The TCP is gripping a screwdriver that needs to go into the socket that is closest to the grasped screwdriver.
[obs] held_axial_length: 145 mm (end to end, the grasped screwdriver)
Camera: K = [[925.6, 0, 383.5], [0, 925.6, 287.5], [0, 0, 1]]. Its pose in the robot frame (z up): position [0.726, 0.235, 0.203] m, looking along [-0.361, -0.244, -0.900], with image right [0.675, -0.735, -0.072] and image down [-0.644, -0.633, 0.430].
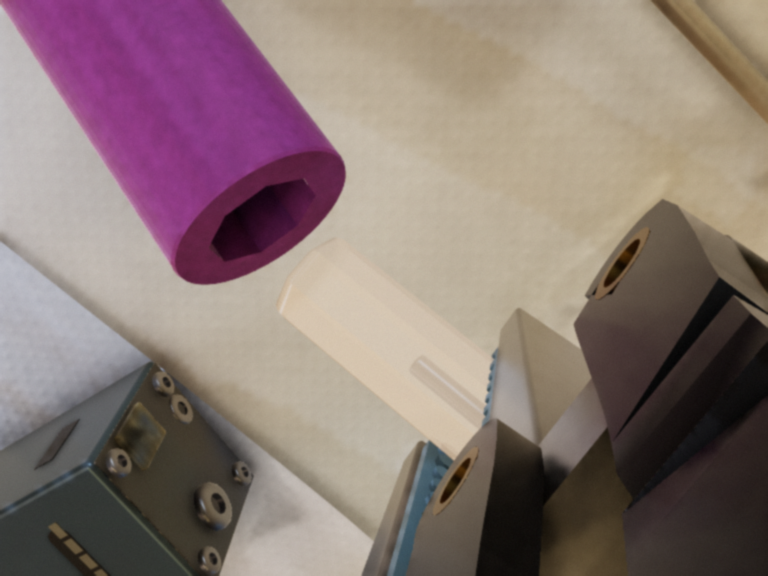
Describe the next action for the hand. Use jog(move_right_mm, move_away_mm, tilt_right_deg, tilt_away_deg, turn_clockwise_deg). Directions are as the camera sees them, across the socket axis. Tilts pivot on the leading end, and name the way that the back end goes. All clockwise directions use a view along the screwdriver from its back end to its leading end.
jog(-0.7, -10.4, -14, -2, 0)
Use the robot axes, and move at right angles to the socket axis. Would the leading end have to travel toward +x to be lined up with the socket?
yes
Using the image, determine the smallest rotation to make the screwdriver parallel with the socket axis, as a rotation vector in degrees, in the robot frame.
[-8, -7, -10]
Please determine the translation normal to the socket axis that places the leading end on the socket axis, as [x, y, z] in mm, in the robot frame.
[3.9, 5.4, 8.0]
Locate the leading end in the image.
(306, 273)
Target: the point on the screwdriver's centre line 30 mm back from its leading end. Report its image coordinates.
(456, 396)
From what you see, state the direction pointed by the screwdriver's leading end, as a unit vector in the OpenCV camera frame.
[-0.75, -0.60, 0.25]
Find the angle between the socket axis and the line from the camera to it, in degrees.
64°
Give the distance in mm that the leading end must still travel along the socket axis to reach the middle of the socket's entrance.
6.6 mm
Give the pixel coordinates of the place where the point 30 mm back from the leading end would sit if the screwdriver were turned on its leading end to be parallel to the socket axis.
(418, 431)
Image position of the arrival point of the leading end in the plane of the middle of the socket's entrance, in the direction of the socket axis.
(283, 241)
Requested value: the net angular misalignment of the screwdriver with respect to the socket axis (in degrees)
15°
